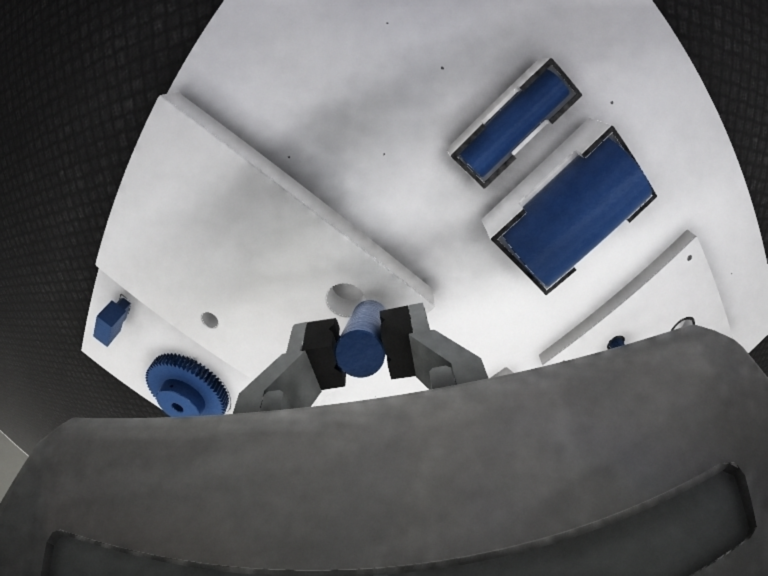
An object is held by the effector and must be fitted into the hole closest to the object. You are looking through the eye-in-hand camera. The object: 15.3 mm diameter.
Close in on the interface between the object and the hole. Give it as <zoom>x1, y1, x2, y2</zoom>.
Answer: <zoom>230, 270, 460, 500</zoom>
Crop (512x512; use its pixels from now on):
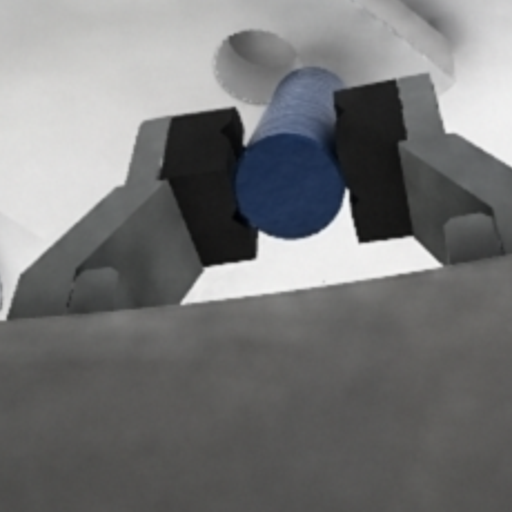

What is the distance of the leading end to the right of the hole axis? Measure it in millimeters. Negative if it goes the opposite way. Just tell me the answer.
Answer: 12

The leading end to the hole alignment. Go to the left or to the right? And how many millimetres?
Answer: left, 12 mm

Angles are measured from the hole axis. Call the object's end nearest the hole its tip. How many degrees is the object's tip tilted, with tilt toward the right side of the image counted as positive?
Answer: 3°

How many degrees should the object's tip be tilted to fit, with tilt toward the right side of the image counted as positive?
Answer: -3°

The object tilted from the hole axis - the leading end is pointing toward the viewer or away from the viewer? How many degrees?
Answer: away, 23°
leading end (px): (312, 105)
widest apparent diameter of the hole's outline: 89 px
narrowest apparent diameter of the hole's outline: 72 px
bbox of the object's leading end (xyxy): [272, 66, 352, 144]
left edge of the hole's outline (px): (213, 60)
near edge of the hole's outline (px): (263, 31)
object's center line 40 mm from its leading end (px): (293, 168)
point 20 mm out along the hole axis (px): (242, 132)
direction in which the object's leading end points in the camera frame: [0.03, -0.15, 0.99]
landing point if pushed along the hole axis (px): (315, 84)
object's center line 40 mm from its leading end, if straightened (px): (291, 258)
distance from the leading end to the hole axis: 12 mm
